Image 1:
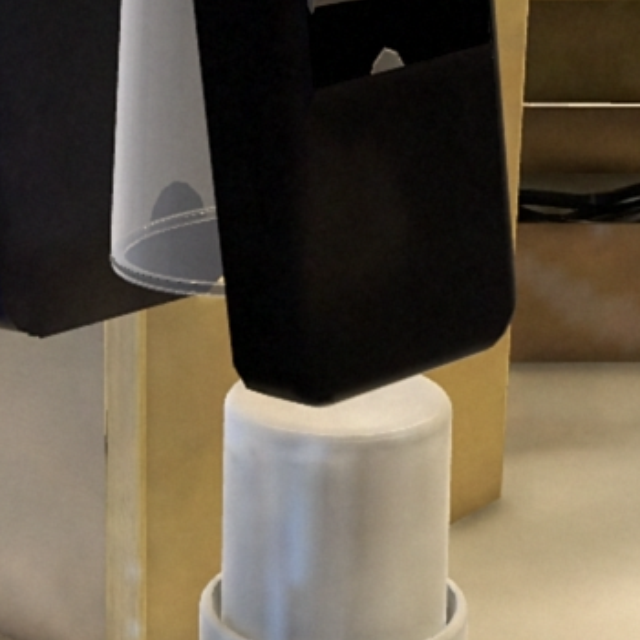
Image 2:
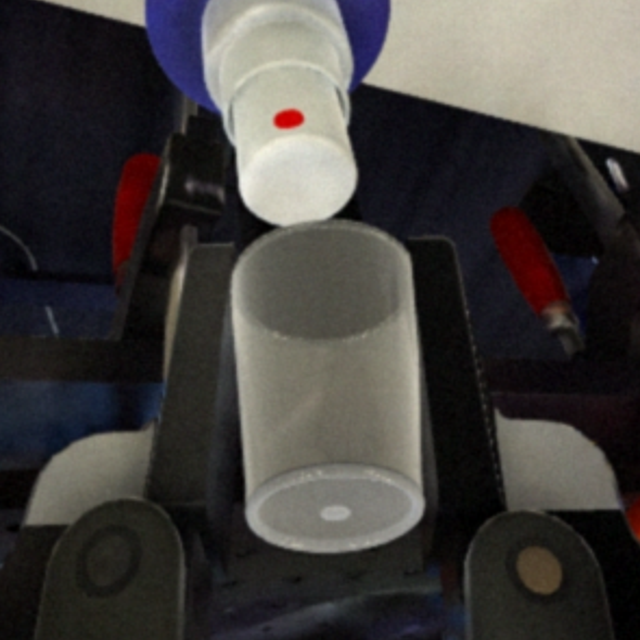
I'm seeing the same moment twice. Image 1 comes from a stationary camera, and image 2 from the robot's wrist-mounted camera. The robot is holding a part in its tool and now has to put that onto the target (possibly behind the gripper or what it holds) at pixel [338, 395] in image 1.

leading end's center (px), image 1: [288, 251]
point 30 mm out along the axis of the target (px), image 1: [348, 12]
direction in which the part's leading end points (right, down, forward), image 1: [0.04, 0.95, 0.31]
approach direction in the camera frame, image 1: [-0.04, 0.93, 0.37]
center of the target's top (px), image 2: [299, 185]
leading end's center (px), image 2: [324, 285]
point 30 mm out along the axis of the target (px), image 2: [328, 353]
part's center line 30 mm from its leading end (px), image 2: [335, 502]
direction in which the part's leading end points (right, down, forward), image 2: [-0.05, -0.66, 0.75]
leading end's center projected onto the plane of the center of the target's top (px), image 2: [311, 219]
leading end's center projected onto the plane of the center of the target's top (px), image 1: [285, 423]

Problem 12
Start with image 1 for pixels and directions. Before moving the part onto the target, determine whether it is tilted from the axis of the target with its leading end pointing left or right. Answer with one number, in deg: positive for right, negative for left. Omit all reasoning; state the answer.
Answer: 5

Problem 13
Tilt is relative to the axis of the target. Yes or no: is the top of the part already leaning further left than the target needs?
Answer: yes

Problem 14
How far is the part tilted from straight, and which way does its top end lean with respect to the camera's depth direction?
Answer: 4 degrees, top end away from the camera

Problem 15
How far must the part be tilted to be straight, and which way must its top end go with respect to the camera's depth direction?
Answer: 4 degrees, top end toward the camera

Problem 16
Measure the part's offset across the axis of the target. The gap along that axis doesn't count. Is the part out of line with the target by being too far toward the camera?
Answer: Yes
